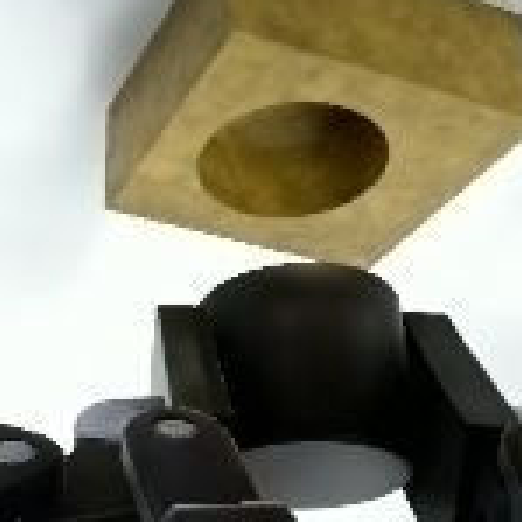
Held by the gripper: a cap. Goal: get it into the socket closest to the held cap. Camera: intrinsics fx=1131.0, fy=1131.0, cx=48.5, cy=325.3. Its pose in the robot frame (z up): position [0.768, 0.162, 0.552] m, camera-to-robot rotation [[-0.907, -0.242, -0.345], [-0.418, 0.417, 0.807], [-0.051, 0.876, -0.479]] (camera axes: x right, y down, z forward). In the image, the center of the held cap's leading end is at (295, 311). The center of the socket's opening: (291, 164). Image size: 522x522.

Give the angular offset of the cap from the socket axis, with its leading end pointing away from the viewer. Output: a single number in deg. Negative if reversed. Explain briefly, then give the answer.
If it were straight, the cap would be seen about 61° from end-on
It's seen about 62° from end-on
Its tail end leans 62 - 61 = 1° away from the viewer, so its leading end points toward the viewer
Answer: -1

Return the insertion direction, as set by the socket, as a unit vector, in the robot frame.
[0.00, 0.00, -1.00]

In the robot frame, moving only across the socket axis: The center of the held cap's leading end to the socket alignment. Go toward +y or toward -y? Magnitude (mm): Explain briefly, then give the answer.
Move to the right ≈ 0.8 mm, along [-0.80, -0.61, 0.00]
Move away from the viewer ≈ 4.8 mm, along [-0.61, 0.80, 0.00]
y: 0.8 × -0.61 + 4.8 × 0.8 = 3.4 mm
Answer: 3.4 mm +y

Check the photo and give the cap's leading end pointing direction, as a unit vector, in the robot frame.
[0.01, -0.02, -1.00]

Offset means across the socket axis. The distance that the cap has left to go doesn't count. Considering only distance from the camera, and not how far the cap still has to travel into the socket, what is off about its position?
It is too close to the camera

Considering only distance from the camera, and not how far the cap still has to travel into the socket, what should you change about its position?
Move it farther from the camera

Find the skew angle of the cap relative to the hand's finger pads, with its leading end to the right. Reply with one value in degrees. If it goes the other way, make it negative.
0

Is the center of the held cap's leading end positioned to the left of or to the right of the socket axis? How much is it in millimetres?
0.8 mm left

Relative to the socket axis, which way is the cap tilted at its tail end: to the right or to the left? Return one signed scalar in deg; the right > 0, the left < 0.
0

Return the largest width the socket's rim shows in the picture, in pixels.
194

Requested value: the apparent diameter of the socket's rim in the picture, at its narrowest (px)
115

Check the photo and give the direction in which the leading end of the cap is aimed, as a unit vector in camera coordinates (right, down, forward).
[0.05, -0.89, 0.46]

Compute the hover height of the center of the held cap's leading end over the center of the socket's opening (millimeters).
30.9

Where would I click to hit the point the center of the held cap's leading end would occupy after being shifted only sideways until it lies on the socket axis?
(301, 326)

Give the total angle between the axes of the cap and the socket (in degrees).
1
